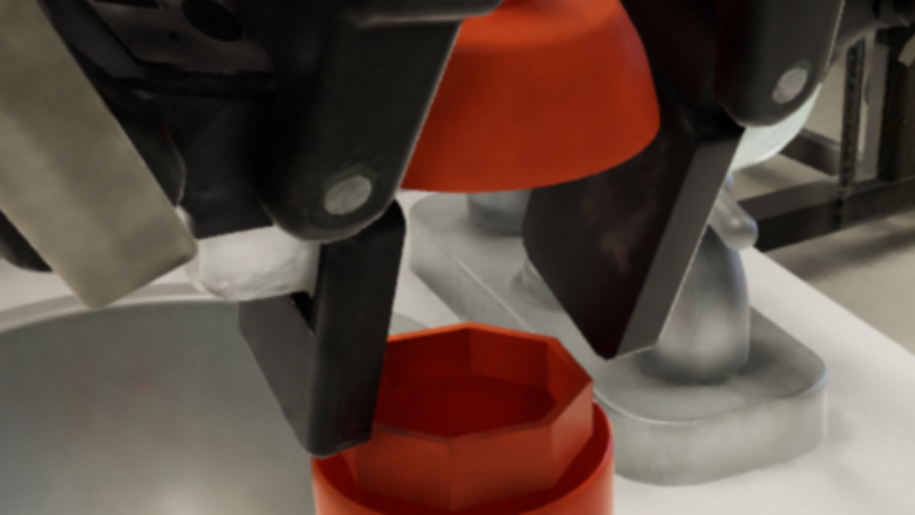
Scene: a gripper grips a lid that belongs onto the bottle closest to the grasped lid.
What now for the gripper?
Shift the lid 3.8 mm left and 3.9 mm to the far side. Then guide it straight on.

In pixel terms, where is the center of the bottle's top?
[459, 379]

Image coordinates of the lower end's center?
[485, 128]

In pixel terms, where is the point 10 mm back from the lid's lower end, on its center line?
[479, 31]

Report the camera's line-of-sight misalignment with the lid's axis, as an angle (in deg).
70.5

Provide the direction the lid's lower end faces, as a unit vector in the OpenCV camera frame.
[0.01, 0.88, 0.48]

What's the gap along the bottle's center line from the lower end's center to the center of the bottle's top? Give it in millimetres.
30.5 mm

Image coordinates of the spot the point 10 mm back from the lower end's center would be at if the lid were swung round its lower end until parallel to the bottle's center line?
[481, 30]

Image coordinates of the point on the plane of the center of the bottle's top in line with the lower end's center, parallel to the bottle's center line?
[494, 394]

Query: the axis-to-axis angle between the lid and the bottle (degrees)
1.5
